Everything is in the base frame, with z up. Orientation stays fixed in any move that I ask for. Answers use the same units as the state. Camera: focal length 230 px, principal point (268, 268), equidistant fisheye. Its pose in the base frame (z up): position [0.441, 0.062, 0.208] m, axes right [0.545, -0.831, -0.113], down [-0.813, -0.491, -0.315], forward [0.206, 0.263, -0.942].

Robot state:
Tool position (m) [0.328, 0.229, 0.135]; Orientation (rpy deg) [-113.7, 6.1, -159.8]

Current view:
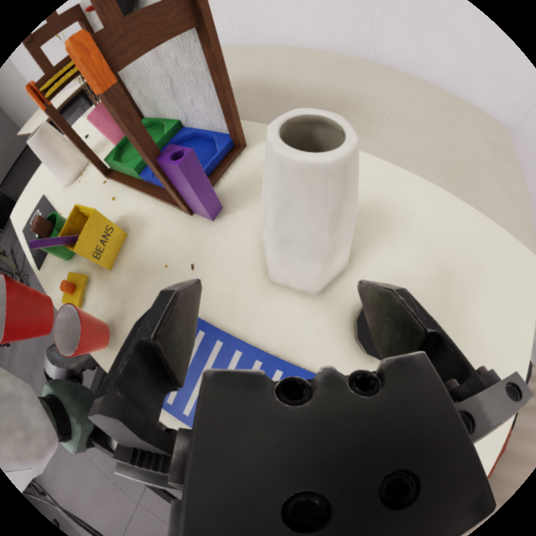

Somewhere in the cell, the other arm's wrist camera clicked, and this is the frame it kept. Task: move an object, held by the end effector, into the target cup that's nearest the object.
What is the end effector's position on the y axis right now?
0.229
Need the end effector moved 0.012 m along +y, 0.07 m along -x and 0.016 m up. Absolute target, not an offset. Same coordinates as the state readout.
[0.258, 0.241, 0.151]
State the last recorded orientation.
[-113.7, 6.1, -159.8]
